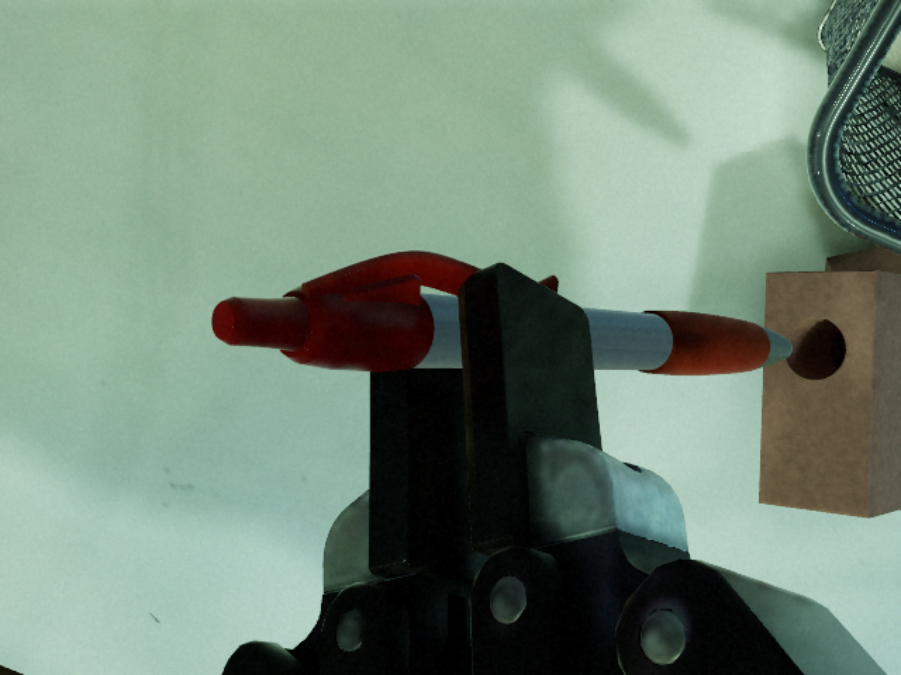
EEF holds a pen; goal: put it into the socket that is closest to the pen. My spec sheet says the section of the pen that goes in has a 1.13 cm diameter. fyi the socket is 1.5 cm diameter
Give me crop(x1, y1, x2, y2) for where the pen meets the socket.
crop(591, 190, 901, 500)
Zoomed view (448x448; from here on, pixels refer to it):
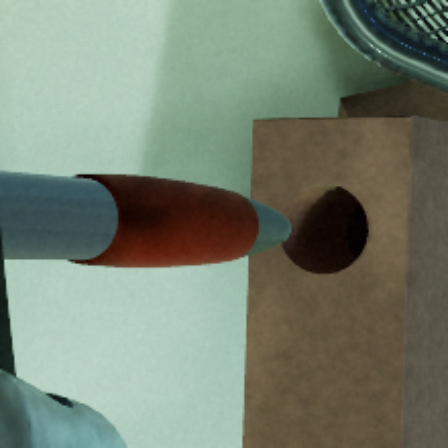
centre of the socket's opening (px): (322, 229)
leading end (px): (278, 228)
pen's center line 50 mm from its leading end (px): (104, 220)
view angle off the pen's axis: 24°
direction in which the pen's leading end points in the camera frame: [0.67, 0.03, 0.74]
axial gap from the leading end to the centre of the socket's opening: 28.3 mm
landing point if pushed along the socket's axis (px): (352, 232)

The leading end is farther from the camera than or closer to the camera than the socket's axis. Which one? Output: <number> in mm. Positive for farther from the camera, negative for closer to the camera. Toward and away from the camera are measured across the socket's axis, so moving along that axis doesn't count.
-4.9

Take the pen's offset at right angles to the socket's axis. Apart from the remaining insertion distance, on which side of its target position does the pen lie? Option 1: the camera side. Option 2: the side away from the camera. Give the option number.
1
